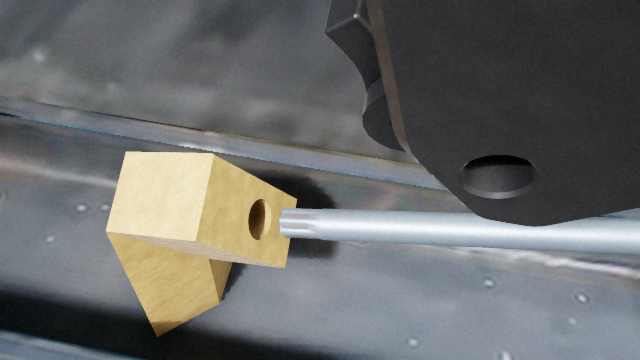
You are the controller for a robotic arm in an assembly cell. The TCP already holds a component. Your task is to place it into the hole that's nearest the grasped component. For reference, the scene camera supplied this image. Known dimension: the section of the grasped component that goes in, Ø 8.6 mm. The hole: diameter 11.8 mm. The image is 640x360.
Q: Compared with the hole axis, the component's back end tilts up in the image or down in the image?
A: Up

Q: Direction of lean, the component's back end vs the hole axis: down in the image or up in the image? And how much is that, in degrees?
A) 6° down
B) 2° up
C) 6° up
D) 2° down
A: B

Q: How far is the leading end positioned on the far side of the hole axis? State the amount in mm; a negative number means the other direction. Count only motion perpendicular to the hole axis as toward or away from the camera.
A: 0.5

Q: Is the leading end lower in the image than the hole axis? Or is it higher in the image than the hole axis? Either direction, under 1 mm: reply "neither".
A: neither

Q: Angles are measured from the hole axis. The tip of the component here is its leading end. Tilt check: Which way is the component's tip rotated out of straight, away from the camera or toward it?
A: The tip is rotated 12° toward the camera.

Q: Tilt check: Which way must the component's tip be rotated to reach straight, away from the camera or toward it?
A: The tip must be rotated 12° away from the camera.

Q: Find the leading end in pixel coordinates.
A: (282, 222)

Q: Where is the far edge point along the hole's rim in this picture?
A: (271, 220)

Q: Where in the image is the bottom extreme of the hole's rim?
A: (258, 240)

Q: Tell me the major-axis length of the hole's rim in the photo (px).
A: 42

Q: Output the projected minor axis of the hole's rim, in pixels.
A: 23

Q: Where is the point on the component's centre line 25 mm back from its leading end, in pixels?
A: (371, 226)

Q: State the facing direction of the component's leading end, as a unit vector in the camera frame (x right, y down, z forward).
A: [-0.96, -0.02, 0.27]

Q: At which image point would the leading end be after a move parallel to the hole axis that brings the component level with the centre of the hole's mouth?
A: (260, 220)
